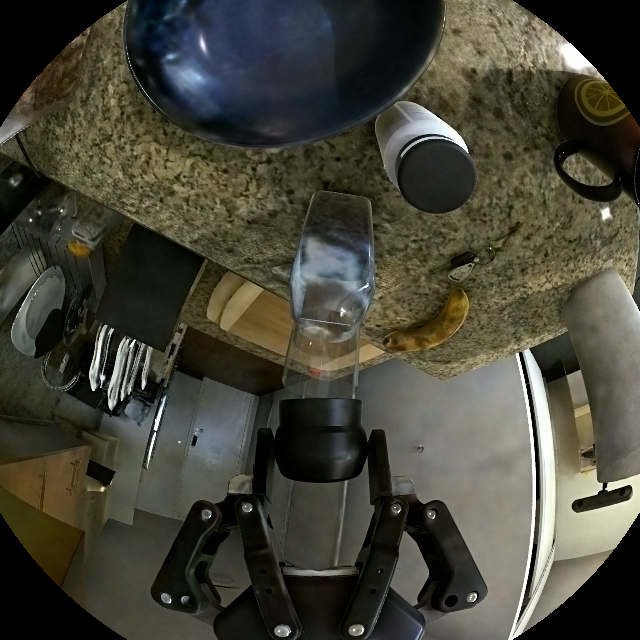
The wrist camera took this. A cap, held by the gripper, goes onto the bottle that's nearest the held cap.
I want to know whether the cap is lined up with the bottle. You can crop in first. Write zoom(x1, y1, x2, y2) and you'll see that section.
zoom(220, 350, 400, 530)
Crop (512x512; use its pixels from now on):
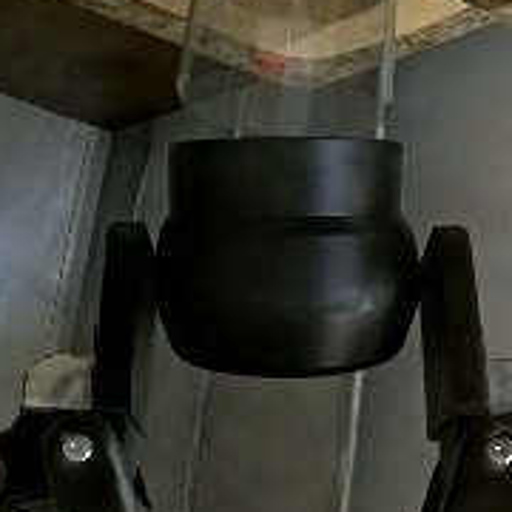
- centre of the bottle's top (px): (281, 110)
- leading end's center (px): (286, 147)
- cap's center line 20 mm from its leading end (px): (286, 247)
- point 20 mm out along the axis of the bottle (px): (269, 205)
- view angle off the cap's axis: 85 degrees
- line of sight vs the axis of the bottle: 72 degrees
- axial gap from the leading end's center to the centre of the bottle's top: 8 mm
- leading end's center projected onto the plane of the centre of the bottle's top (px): (290, 112)
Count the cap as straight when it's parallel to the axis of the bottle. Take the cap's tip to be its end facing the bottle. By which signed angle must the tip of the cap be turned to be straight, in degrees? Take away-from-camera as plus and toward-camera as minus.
+11°
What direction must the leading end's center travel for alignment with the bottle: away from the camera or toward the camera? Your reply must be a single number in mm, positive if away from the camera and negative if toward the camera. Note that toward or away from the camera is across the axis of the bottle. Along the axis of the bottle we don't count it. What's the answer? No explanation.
-1
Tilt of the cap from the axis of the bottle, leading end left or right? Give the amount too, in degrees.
left, 7 degrees
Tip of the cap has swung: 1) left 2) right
1
